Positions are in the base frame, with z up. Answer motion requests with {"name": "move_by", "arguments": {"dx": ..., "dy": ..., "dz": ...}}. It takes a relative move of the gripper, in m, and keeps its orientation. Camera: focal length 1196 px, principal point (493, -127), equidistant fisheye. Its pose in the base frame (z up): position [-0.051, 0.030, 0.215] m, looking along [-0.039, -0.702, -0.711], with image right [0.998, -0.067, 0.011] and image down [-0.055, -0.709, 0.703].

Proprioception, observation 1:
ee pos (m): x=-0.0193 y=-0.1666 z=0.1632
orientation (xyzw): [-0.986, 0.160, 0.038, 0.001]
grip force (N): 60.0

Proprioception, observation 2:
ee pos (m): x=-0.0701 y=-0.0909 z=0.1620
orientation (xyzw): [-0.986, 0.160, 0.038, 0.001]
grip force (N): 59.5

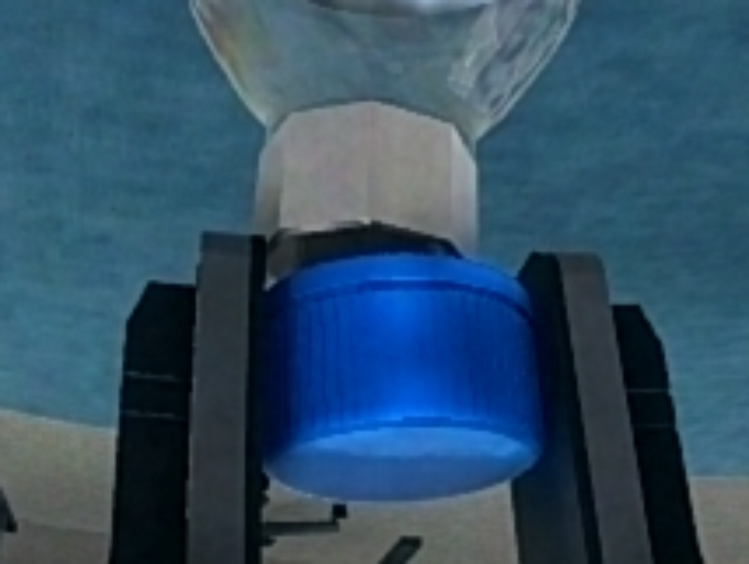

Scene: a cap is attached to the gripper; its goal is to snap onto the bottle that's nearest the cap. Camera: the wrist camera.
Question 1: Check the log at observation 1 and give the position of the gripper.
x=-0.0193 y=-0.1666 z=0.1632
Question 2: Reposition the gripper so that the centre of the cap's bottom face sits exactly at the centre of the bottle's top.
{"name": "move_by", "arguments": {"dx": -0.0030, "dy": 0.0027, "dz": -0.0041}}
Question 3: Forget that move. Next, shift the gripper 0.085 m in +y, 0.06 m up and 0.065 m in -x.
{"name": "move_by", "arguments": {"dx": -0.0650, "dy": 0.0850, "dz": 0.0600}}
